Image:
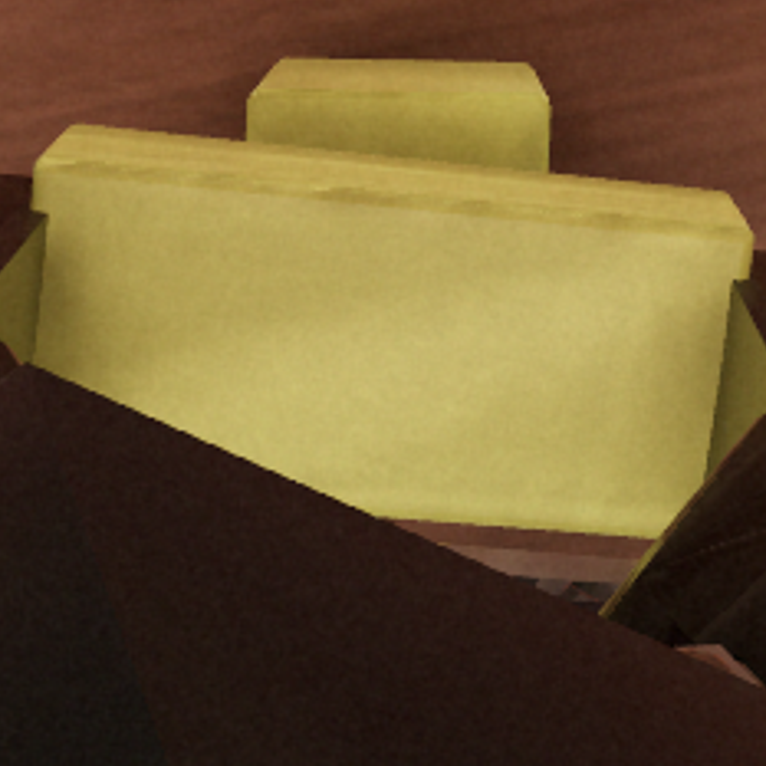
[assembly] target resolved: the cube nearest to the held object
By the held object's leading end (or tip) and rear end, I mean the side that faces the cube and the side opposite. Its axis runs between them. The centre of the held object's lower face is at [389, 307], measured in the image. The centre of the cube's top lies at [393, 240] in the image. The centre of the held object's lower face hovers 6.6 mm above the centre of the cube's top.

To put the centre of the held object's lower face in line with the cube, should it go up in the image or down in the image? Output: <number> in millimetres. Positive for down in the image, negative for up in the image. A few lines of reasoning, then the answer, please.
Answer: Leading end at [389, 307], cube at [393, 240]
Gap along the axis ≈ 6.6 mm
Pushed straight on, it lands at [390, 291]
Its miss has a component of 51.1 px down in the image
Scale that way ≈ 10.31 px/mm
Offset = 51.1 / 10.31 = 5.0 mm
=> -5.0
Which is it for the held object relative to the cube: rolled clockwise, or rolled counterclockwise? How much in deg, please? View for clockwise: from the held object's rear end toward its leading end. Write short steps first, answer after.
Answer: Across its leading end, its midline runs from [53, 276] to [710, 338]
Matched to the cube, that would run from [52, 305] to [713, 309]
So it's rolled about 5° clockwise
=> 5° clockwise
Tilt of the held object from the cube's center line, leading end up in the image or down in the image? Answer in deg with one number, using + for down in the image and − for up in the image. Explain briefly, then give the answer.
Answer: Leading end at [389, 307]
10 mm back along its center line: [387, 342]
If it were straight, that would be at [387, 334]
The difference has a component of 7.6 px down in the image
At about 11.27 px/mm, that's 7.6 / 11.27 = 0.7 mm
Its rear end leans asin(0.7 / 10) = 4° that way, so its leading end points up in the image
=> -4
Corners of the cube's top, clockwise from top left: [237, 85], [551, 90], [543, 390], [234, 390]
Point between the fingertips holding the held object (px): [388, 308]
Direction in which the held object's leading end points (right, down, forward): [-0.10, -0.17, 0.98]
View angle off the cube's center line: 11°
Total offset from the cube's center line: 5.0 mm
